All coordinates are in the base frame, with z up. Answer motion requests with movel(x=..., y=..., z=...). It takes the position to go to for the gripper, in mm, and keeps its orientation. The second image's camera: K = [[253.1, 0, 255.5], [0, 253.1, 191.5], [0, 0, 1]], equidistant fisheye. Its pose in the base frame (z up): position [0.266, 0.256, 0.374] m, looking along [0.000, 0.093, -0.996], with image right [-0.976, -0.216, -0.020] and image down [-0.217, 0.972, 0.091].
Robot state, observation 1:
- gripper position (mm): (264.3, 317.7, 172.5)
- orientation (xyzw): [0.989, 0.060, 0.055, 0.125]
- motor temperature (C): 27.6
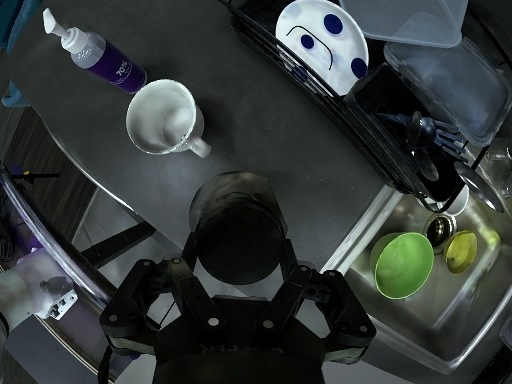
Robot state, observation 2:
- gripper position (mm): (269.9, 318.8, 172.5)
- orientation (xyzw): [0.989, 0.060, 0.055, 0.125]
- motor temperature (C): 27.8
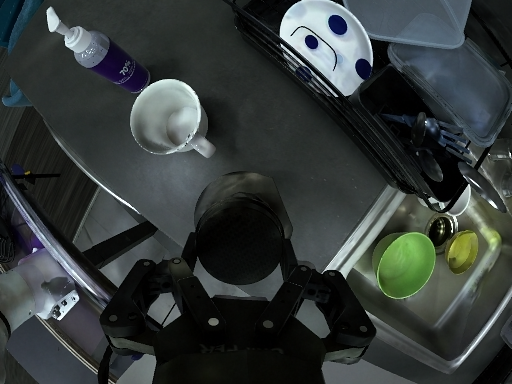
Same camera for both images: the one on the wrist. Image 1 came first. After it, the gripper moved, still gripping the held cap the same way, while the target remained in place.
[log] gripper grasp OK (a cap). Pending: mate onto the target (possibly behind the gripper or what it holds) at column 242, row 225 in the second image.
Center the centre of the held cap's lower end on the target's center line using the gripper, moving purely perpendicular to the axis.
movel(x=271.3, y=315.2, z=172.5)

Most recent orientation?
[0.989, 0.060, 0.055, 0.125]

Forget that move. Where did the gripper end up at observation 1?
(264.3, 317.7, 172.5)
